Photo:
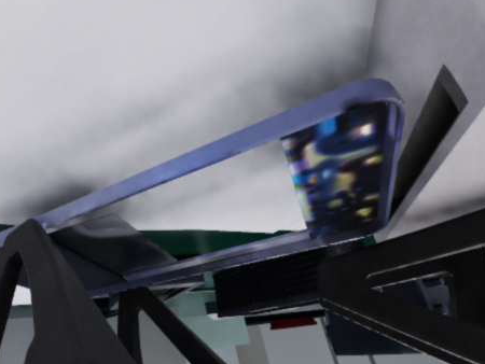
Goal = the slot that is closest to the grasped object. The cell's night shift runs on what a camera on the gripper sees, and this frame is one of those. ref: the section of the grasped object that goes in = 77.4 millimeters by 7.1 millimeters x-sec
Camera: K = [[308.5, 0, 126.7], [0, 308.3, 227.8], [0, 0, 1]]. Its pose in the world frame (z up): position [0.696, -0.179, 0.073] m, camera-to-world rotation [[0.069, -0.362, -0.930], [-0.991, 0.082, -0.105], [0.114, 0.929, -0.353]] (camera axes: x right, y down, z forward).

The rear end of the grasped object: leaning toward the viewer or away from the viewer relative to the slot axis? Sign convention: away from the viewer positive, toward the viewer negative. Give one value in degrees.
1

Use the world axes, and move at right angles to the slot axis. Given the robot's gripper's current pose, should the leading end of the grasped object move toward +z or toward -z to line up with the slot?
+z

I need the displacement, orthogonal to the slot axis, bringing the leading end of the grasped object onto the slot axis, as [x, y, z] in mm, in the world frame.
[-0.7, -0.5, 1.5]

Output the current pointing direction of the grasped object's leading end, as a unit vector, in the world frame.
[0.60, -0.80, 0.01]

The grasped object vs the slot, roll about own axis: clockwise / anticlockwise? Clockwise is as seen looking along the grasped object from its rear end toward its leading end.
Anticlockwise

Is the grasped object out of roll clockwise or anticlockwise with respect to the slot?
Anticlockwise

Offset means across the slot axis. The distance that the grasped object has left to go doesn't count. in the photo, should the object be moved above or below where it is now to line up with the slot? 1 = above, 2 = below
2
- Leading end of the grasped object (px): [391, 171]
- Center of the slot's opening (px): [405, 173]
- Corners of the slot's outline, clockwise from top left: [438, 77], [459, 111], [388, 221], [380, 201]
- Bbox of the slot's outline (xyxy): [380, 77, 459, 221]
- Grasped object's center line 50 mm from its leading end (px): [227, 219]
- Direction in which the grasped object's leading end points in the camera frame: [0.84, -0.28, -0.47]
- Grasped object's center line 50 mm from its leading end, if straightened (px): [227, 219]
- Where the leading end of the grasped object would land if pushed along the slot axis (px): [403, 167]
